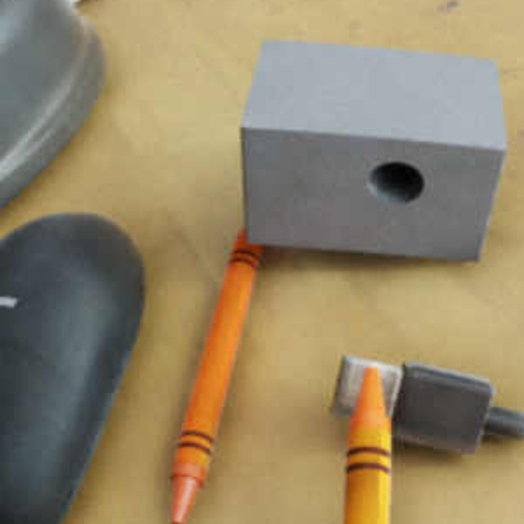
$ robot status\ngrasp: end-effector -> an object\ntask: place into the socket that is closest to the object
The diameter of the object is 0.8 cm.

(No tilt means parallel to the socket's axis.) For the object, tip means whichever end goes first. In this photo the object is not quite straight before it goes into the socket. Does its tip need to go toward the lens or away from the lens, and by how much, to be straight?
Away from the lens, 7°
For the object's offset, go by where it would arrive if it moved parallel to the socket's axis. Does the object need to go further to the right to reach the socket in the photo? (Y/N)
Y
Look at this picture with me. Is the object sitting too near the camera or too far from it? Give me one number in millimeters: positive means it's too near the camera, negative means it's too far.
-1.8 mm
